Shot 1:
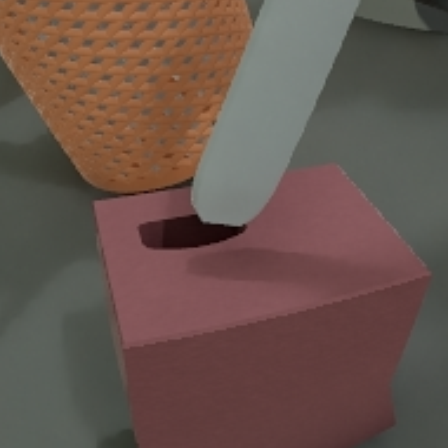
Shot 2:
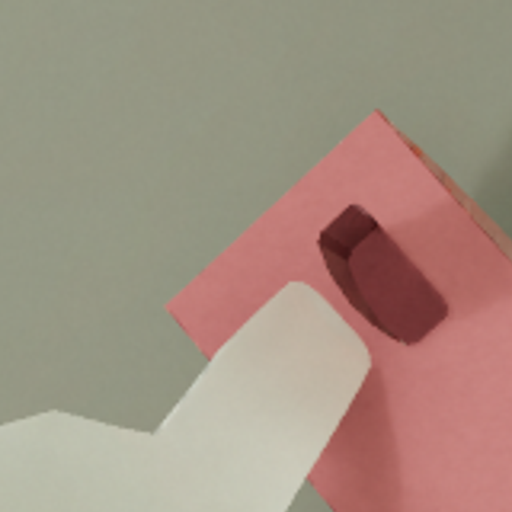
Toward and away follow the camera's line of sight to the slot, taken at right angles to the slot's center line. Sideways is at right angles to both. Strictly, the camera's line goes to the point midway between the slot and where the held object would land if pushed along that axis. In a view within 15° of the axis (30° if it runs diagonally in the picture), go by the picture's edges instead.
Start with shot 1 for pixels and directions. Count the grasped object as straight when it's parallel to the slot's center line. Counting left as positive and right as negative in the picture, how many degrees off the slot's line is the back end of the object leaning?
-20°

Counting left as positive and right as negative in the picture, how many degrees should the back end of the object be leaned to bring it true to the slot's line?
20°

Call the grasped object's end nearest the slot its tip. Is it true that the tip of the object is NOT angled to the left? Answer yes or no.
no

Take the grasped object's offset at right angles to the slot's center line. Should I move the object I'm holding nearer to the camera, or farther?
I should move it farther.

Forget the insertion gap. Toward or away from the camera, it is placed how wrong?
Too much toward the camera

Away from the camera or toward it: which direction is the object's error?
Toward the camera.

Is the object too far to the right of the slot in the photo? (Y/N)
Y

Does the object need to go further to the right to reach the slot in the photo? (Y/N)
N

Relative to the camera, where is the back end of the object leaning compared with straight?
Away from the camera

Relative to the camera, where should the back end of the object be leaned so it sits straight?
Toward the camera

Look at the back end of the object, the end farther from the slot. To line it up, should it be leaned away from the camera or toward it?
Toward it
